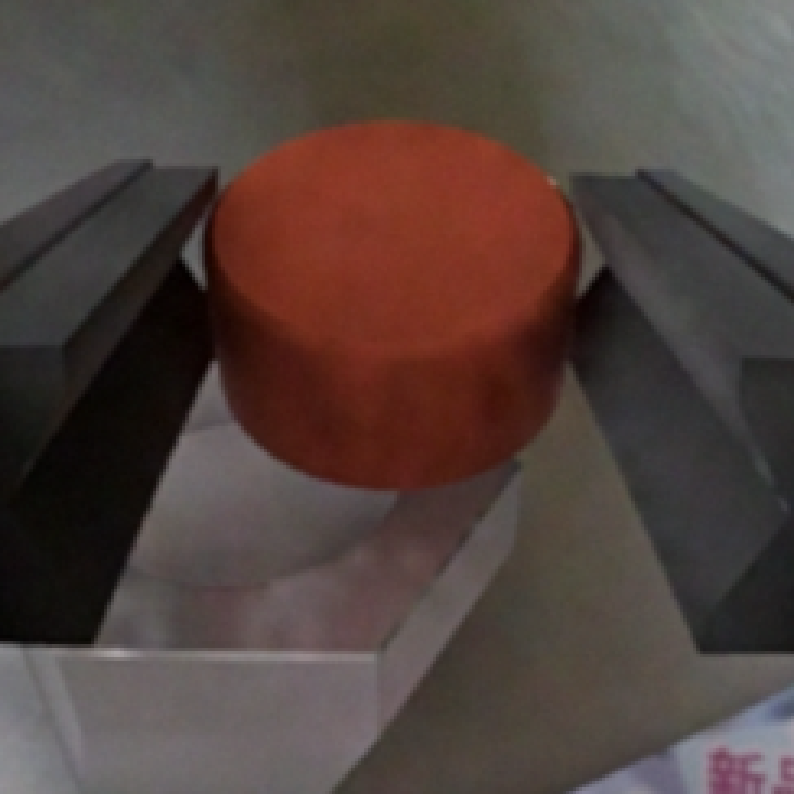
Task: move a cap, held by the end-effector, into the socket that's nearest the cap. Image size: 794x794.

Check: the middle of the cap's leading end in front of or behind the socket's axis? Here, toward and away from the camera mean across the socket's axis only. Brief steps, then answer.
Leading end at (392, 356), socket at (238, 461)
Gap along the axis ≈ 20.8 mm
Pushed straight in, it lands at (392, 486)
Its miss has a component of 34.9 px toward the viewer
Scale that way ≈ 5.32 px/mm
Offset = 34.9 / 5.32 = 6.6 mm
Answer: in front
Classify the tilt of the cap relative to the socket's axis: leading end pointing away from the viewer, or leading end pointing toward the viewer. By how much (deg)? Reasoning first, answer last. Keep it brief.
If it were straight, the cap would be seen about 52° from end-on
It's seen about 45° from end-on
Its rear end leans 52 - 45 = 7° toward the viewer, so its leading end points away from the viewer
Answer: away, 7°
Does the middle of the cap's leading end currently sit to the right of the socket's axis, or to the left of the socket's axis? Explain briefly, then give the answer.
Leading end at (392, 356), socket at (238, 461)
Gap along the axis ≈ 20.8 mm
Pushed straight in, it lands at (392, 486)
Its miss has a component of 151.9 px to the right
Scale that way ≈ 7.78 px/mm
Offset = 151.9 / 7.78 = 19.5 mm
Answer: right
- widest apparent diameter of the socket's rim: 329 px
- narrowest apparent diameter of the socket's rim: 224 px
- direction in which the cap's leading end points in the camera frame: [0.00, 0.61, 0.79]
